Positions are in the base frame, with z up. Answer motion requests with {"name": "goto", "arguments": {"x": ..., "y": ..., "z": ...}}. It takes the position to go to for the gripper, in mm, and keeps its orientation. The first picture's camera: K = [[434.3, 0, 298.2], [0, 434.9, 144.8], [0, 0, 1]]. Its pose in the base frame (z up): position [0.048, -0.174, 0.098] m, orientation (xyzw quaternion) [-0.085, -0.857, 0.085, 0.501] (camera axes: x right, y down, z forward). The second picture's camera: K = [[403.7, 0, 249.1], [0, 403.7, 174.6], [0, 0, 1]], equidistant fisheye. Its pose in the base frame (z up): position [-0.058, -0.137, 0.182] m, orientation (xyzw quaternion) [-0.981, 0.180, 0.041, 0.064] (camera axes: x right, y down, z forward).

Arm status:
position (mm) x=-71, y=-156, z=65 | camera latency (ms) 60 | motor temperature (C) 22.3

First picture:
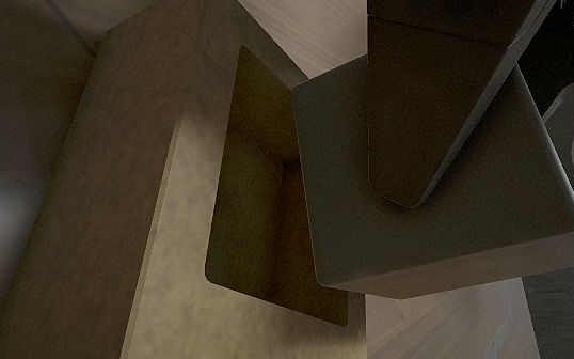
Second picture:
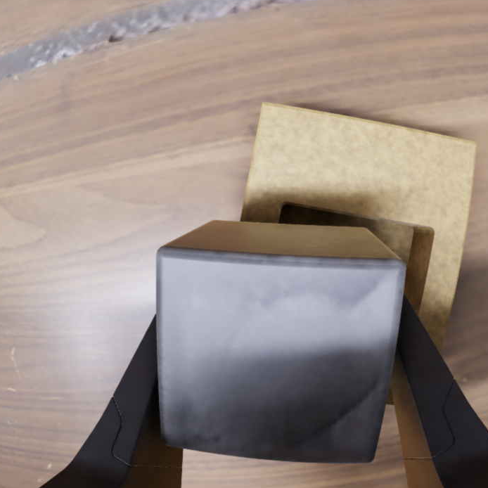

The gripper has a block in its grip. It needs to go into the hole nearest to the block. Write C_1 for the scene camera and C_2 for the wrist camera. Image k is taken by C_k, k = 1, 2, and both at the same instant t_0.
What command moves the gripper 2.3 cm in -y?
{"name": "goto", "arguments": {"x": -71, "y": -179, "z": 65}}
